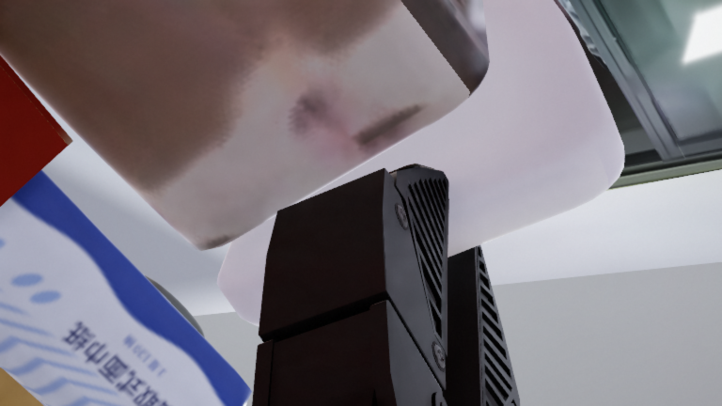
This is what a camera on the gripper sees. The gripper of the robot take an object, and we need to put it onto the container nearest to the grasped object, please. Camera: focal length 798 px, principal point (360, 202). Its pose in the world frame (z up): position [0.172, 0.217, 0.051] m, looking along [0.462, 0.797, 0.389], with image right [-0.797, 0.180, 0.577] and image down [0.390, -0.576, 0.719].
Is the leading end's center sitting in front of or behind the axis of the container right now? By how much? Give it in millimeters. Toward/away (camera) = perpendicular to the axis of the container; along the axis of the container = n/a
7.2 mm in front
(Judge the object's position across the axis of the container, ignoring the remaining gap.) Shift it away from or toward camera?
Away
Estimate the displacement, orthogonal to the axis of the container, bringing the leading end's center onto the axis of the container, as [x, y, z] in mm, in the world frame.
[3.8, 6.2, 0.0]
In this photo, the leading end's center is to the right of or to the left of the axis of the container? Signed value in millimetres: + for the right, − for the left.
0.9
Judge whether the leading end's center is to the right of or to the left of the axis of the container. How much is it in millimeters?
0.9 mm right
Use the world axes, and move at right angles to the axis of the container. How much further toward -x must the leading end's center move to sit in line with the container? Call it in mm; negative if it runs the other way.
-3.8
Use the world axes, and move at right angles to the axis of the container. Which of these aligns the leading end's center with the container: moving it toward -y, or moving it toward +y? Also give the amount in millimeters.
6.2 mm +y
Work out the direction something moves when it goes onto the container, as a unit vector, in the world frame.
[0.00, 0.00, -1.00]
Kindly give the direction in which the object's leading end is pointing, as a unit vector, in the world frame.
[-0.13, 0.05, -0.99]
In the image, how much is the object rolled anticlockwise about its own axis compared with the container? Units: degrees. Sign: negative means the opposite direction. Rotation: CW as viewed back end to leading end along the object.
-2.6
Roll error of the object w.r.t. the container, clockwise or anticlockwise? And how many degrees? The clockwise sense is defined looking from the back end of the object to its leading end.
2.6° clockwise
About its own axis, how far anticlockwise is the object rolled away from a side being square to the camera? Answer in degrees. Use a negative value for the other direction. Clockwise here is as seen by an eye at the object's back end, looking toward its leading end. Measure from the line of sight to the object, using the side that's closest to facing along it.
12.8
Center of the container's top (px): (356, 75)
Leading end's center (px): (378, 101)
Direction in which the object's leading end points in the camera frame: [-0.46, -0.79, -0.41]
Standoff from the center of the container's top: 10.1 mm
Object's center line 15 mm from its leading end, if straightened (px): (403, 134)
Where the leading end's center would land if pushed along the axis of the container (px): (362, 78)
